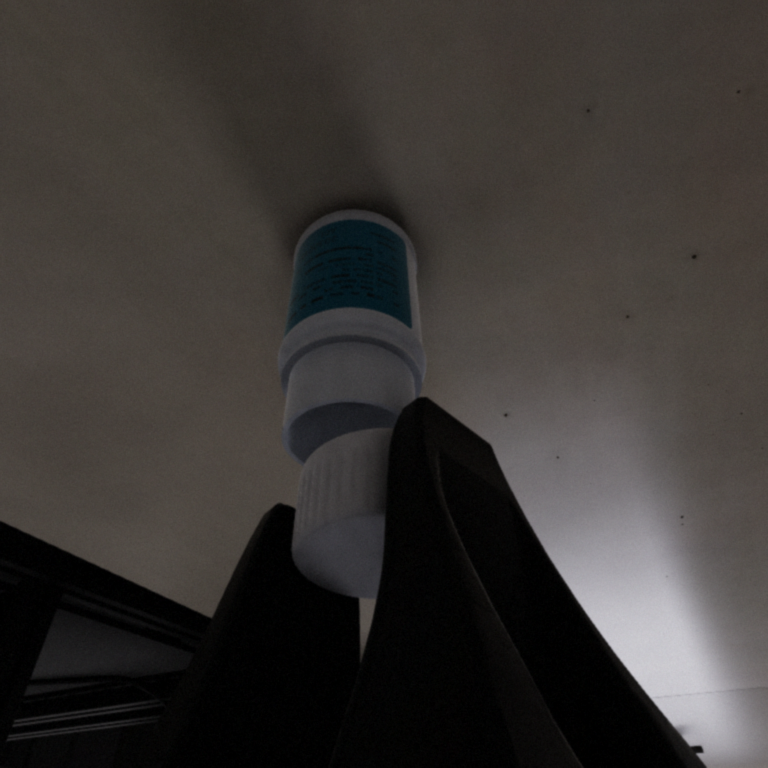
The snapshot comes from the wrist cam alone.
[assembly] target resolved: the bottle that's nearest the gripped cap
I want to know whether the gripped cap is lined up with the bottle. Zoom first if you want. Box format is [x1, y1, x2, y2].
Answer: [230, 280, 610, 660]
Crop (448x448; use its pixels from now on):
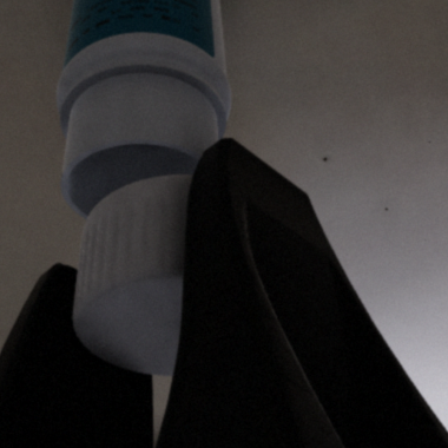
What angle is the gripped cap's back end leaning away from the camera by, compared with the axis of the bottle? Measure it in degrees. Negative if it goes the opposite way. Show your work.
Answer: Leading end at (182, 238)
10 mm back along its center line: (182, 287)
If it were straight, that would be at (183, 289)
The difference has a component of 2.2 px towards the camera
At about 2.69 px/mm, that's 2.2 / 2.69 = 0.8 mm
Its back end leans asin(0.8 / 10) = 5° that way, so its leading end points away from the camera
Answer: -5
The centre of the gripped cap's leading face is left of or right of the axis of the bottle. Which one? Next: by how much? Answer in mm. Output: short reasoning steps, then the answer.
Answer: Leading end at (182, 238), bottle at (141, 190)
Gap along the axis ≈ 10.5 mm
Pushed straight on, it lands at (181, 190)
Its miss has a component of 39.6 px right
Scale that way ≈ 5.2 px/mm
Offset = 39.6 / 5.2 = 7.6 mm
Answer: right, 7.6 mm
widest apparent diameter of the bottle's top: 161 px
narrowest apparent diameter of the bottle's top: 93 px
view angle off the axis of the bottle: 55 degrees
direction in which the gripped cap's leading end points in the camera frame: [-0.01, -0.70, 0.72]
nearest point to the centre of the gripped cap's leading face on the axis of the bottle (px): (140, 238)
